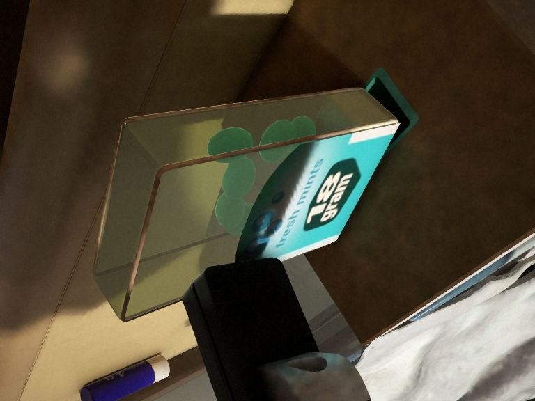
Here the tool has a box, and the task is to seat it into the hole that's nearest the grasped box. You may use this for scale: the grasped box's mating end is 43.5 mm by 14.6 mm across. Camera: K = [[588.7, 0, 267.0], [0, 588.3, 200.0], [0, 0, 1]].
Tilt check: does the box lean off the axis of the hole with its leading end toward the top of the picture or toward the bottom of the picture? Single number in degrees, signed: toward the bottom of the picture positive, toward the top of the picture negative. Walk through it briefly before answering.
Leading end at [348, 168]
50 mm back along its center line: [196, 211]
If it were straight, that would be at [196, 214]
The difference has a component of 2.6 px toward the top of the picture
At about 4.67 px/mm, that's 2.6 / 4.67 = 0.6 mm
Its tail end leans asin(0.6 / 50) = 1° that way, so its leading end points toward the bottom of the picture
Answer: 1

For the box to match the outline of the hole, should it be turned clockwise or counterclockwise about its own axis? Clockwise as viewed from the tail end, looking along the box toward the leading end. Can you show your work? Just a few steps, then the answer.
Across its leading end, its midline runs from [330, 151] to [367, 185]
Matched to the hole, that would run from [333, 147] to [363, 190]
So it's rolled about 14° counterclockwise
Answer: clockwise

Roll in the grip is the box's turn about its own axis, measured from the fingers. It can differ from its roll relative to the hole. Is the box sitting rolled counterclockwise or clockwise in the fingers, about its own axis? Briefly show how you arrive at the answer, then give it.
Across its leading end, its midline runs from [330, 151] to [367, 185]
Square in the fingers, that would run from [334, 146] to [363, 190]
So it's rolled about 16° counterclockwise
Answer: counterclockwise

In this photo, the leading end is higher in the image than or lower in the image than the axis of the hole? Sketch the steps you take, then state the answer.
Leading end at [348, 168], hole at [345, 152]
Gap along the axis ≈ 1.2 mm
Pushed straight in, it lands at [351, 167]
Its miss has a component of 15.6 px toward the bottom of the picture
Scale that way ≈ 3.71 px/mm
Offset = 15.6 / 3.71 = 4.2 mm
Answer: lower

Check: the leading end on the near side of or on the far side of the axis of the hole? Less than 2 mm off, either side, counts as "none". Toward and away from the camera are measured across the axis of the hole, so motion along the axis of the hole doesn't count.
none

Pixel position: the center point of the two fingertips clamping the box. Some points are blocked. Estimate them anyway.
[228, 271]

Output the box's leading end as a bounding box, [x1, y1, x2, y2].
[303, 85, 403, 241]

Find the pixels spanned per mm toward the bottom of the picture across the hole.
3.7

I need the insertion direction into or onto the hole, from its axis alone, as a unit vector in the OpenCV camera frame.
[0.74, -0.23, 0.63]

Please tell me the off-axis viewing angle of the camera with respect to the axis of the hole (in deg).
42°

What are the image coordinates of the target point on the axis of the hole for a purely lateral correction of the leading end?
[342, 153]
